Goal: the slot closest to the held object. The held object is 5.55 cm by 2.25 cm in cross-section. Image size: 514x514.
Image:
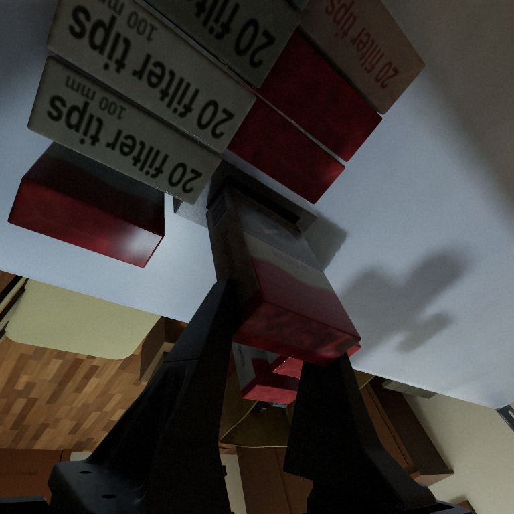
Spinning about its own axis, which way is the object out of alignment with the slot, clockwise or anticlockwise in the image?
It's out clockwise.

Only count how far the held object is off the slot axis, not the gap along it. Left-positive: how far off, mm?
3 mm

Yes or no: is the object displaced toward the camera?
No
